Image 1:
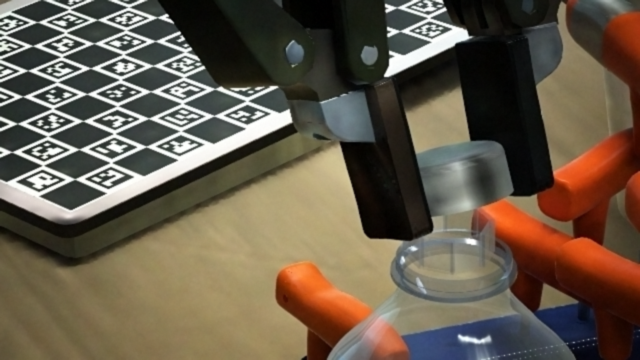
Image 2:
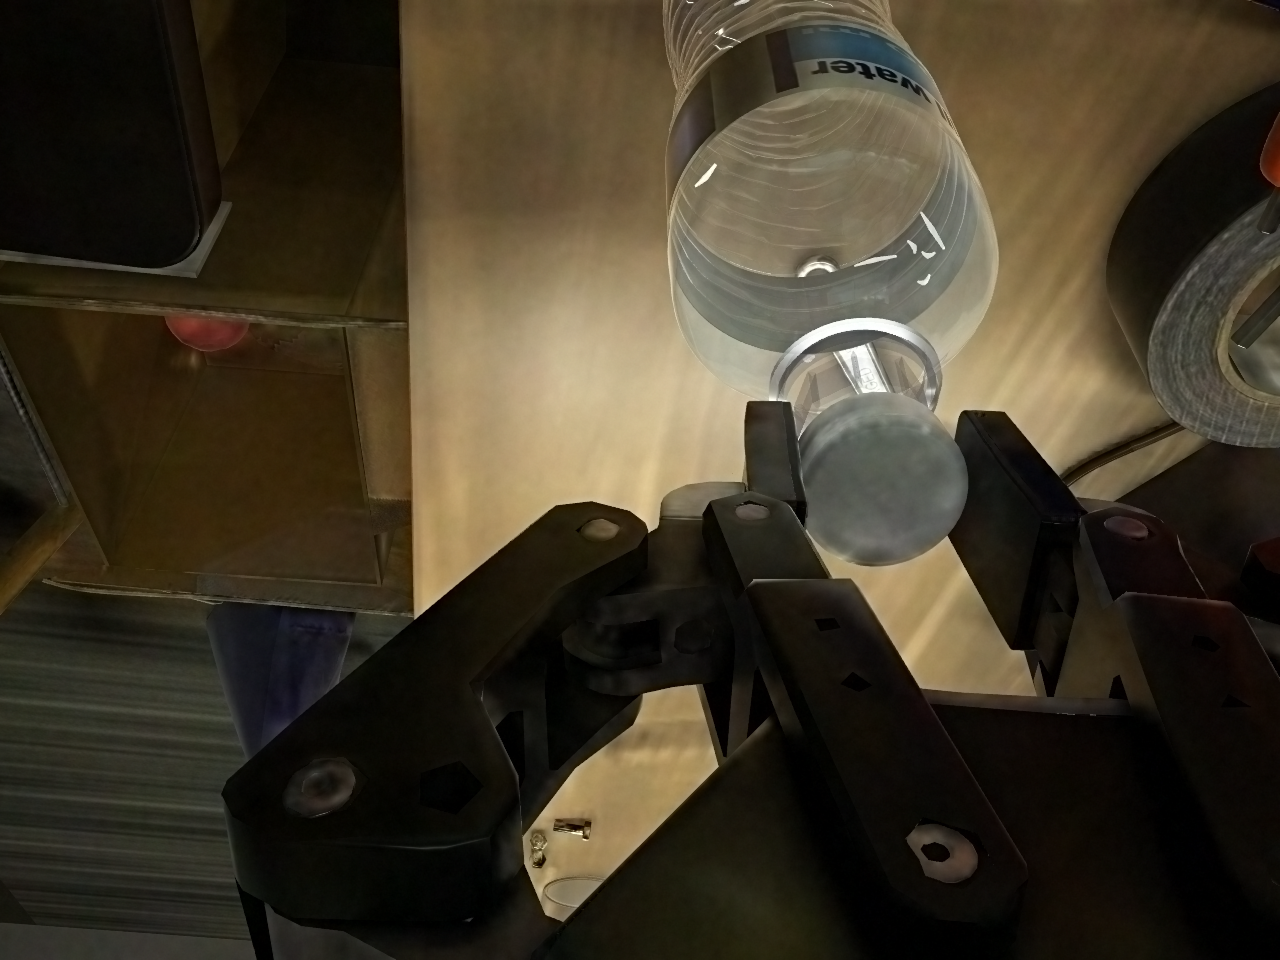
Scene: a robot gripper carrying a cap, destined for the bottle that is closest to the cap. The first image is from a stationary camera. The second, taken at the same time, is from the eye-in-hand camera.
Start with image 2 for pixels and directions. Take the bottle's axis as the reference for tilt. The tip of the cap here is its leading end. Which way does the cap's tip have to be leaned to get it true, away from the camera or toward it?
Toward
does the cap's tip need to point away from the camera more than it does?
no
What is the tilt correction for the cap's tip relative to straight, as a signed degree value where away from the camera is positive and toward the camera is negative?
-19°
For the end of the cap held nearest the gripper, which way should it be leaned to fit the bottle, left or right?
left
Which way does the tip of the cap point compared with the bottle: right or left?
Left
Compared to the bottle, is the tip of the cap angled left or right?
Left.
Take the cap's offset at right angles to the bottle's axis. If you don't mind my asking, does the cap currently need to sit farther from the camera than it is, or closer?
closer
